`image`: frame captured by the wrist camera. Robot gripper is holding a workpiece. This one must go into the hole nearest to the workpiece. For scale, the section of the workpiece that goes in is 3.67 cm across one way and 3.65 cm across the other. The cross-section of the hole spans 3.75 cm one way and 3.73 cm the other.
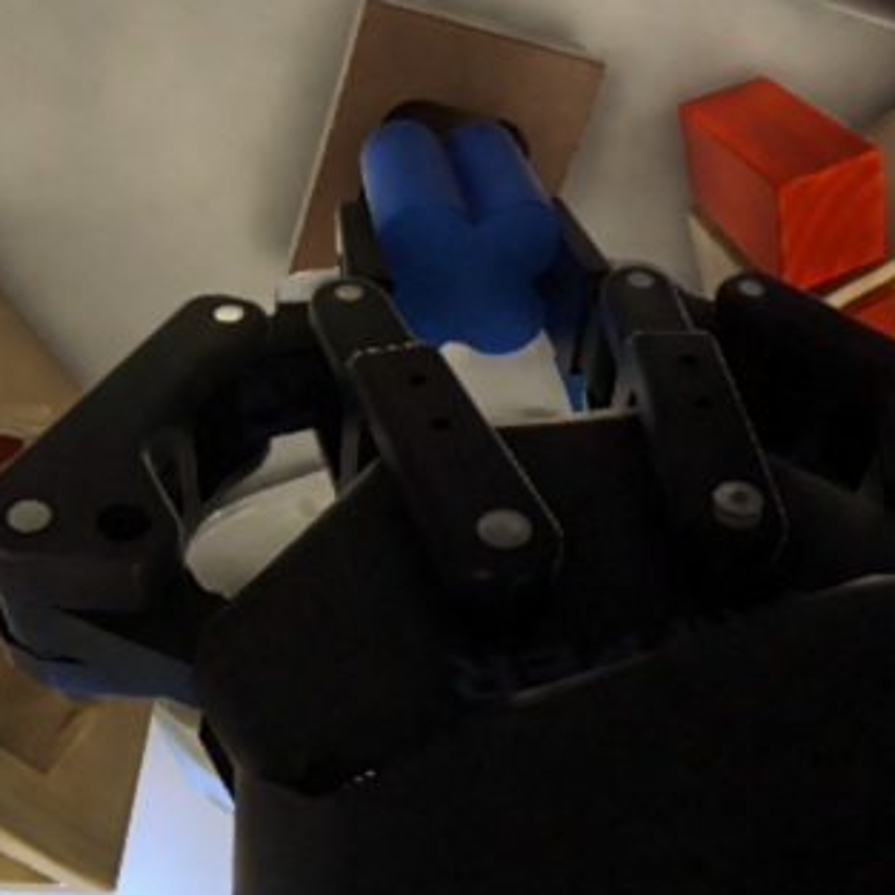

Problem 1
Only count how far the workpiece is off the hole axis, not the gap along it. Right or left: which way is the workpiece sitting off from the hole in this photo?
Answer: left

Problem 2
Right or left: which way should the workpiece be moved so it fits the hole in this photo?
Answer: right

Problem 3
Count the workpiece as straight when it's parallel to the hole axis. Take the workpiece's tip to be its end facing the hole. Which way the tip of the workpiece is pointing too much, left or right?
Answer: It points too much to the left.

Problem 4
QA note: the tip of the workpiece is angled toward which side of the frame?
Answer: Left

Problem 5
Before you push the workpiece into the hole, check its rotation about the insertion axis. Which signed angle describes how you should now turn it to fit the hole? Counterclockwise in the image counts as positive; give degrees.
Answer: -13°

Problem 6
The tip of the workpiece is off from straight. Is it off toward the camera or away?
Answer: toward
